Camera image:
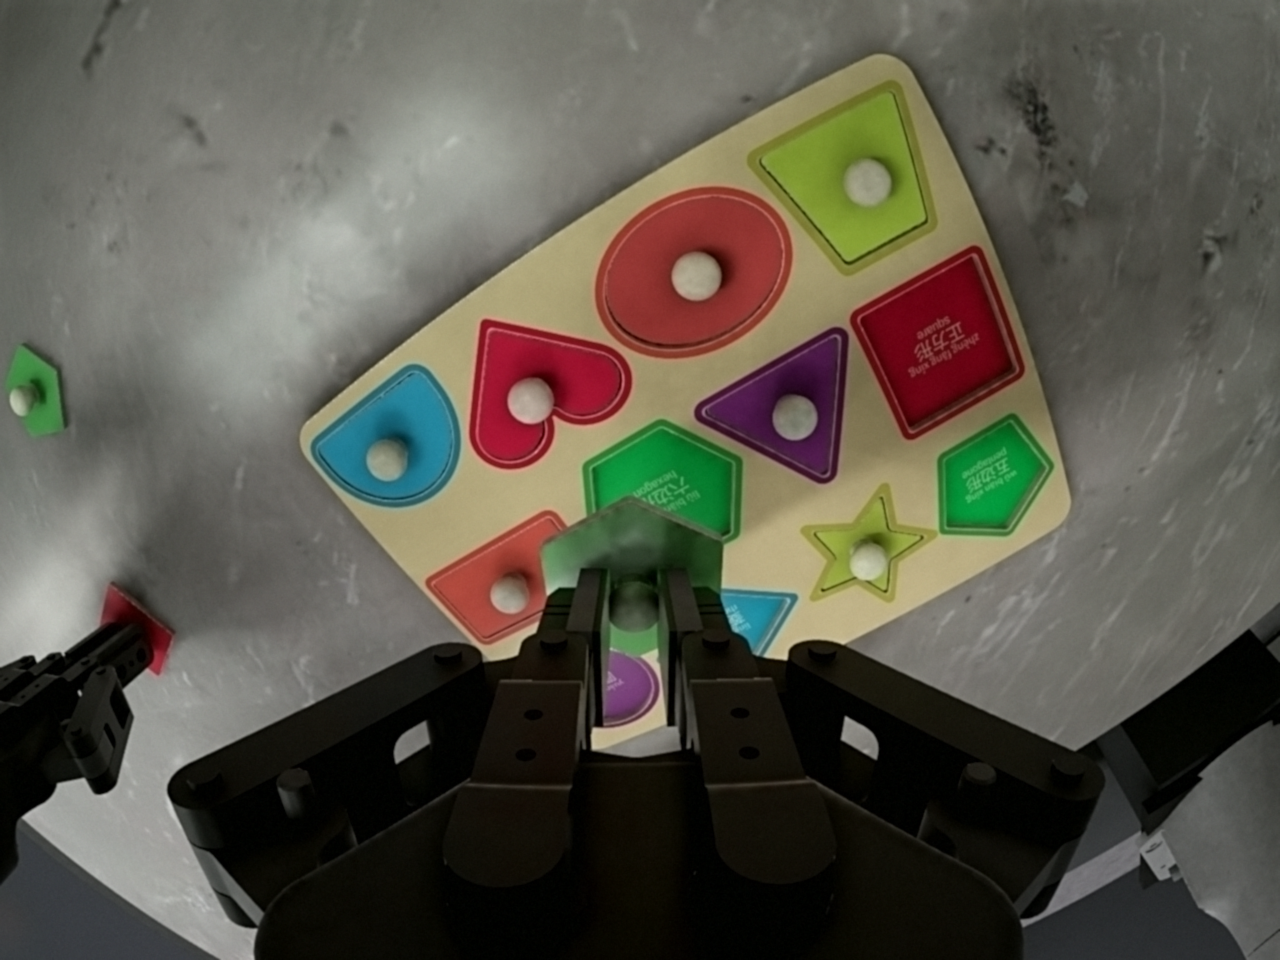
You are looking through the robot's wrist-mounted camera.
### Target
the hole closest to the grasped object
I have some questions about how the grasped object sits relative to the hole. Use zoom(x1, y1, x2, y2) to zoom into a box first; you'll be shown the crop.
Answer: zoom(490, 360, 900, 770)
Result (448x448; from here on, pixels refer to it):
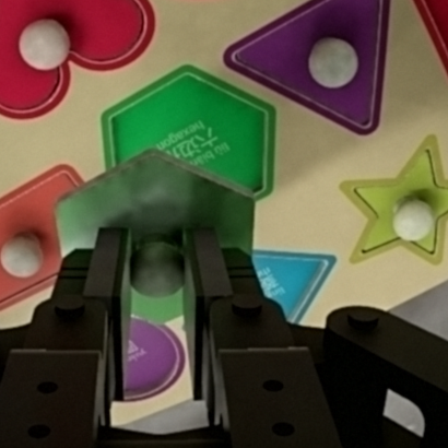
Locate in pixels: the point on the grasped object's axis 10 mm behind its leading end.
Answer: x=157, y=268
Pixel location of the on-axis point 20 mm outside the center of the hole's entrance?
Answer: x=191, y=190
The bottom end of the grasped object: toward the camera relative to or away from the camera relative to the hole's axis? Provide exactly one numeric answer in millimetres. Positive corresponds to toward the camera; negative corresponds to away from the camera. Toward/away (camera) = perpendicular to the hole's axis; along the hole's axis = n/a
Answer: 6.1
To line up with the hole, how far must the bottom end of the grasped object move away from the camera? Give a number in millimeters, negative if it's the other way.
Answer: 6.1
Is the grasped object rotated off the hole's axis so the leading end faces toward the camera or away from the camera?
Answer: toward
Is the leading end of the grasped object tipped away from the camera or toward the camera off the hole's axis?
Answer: toward
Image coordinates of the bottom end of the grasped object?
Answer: x=156, y=239
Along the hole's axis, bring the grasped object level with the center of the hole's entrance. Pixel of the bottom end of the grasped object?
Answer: x=158, y=136
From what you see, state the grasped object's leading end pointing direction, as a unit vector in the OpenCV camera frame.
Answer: [-0.02, -0.51, 0.86]
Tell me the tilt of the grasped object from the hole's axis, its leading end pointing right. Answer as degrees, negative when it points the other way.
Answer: -1
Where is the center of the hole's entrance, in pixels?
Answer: x=189, y=154
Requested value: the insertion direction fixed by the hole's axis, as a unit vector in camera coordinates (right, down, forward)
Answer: [0.00, -0.46, 0.89]
